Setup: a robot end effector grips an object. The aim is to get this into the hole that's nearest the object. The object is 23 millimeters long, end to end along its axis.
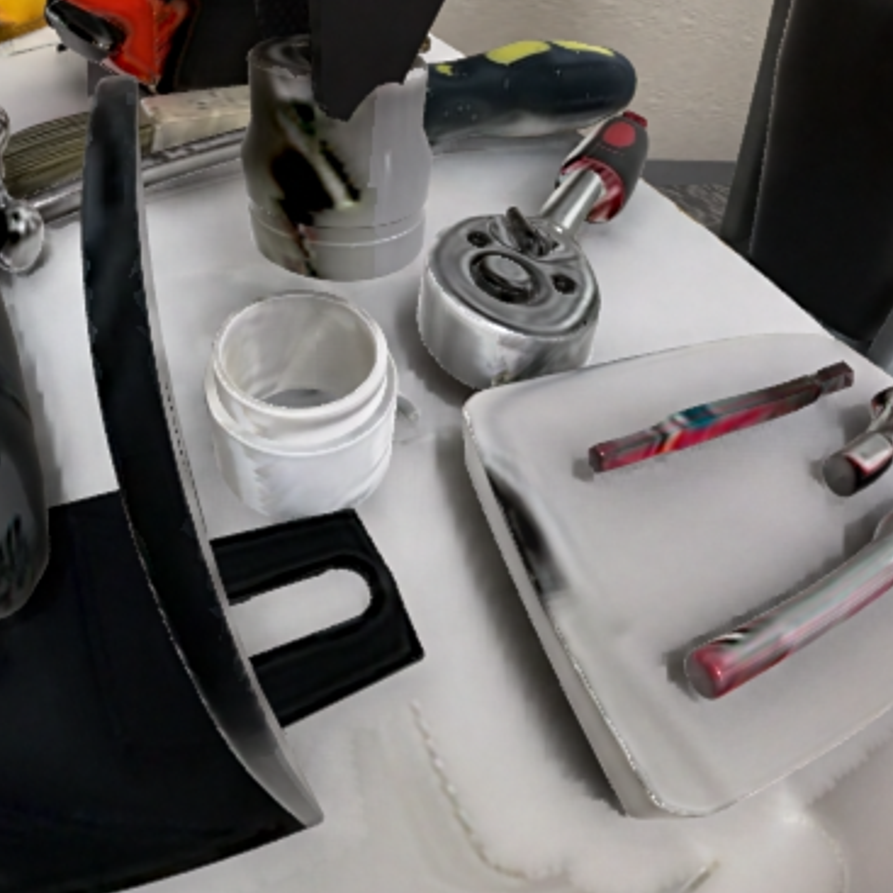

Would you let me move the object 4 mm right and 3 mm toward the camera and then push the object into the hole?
No. That move goes the wrong way. Swing the object's back end 4 deg right, pivoting on its leading end. Shift the object 4 mm left and 3 mm toward the camera. Then guide it straight in.
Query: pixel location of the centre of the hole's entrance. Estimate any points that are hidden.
(298, 345)
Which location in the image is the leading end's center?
(336, 237)
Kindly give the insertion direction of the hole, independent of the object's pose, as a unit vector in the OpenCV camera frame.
[-0.31, 0.72, 0.63]
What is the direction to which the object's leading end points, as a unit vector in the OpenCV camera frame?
[-0.25, 0.70, 0.67]
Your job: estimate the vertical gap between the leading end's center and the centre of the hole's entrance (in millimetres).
15 mm
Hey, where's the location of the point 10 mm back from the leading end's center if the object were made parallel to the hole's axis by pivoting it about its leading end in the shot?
(346, 160)
